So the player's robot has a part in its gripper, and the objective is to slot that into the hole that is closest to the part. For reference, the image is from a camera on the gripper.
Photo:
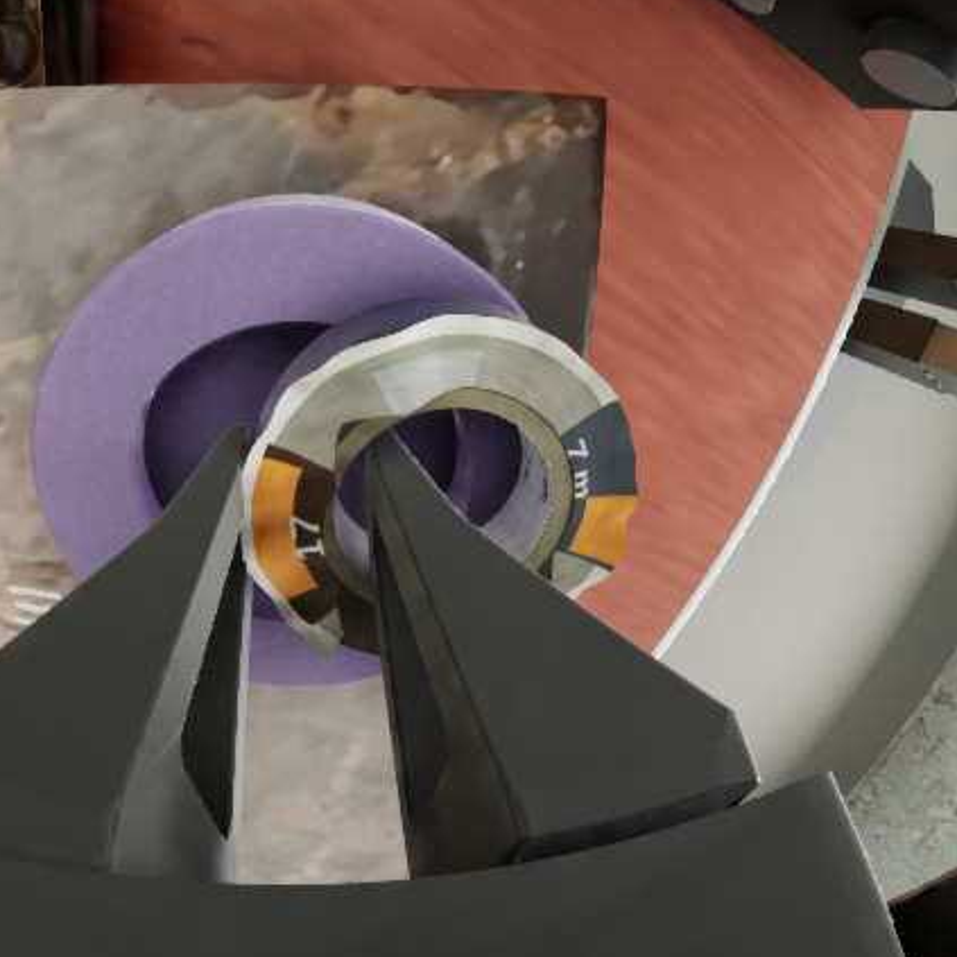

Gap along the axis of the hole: 3 mm
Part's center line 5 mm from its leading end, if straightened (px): (433, 477)
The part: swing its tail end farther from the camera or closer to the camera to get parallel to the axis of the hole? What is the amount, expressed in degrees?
Farther, 1.2°
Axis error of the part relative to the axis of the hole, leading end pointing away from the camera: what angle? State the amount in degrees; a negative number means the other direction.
1.2
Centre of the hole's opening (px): (299, 488)
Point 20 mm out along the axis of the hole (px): (298, 547)
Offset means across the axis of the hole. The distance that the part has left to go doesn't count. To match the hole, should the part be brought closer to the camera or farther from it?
Farther
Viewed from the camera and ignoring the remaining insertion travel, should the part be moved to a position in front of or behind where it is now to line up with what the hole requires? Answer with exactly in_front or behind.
behind
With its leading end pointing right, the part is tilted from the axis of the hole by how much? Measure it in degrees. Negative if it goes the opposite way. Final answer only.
0.3
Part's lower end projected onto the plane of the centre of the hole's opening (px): (425, 457)
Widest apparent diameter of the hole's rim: 343 px
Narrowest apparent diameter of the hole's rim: 300 px
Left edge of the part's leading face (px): (256, 492)
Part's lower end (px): (428, 464)
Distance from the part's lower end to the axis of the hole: 23 mm
